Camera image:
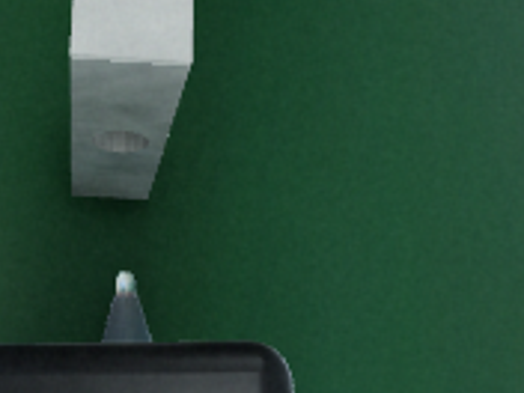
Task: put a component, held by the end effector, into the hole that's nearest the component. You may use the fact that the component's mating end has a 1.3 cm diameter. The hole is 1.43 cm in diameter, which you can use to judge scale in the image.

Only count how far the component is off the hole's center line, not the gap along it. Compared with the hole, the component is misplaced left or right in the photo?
Right
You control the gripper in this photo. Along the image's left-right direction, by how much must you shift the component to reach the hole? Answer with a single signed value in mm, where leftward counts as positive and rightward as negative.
+2.3 mm
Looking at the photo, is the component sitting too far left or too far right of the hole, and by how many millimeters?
Too far right, 2.3 mm
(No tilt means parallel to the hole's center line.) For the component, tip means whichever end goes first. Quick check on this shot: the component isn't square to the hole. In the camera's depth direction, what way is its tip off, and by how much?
Toward the camera, 9°
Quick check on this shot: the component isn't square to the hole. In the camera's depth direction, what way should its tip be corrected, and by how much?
Away from the camera, 9°
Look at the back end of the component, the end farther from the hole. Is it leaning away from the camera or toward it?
Away
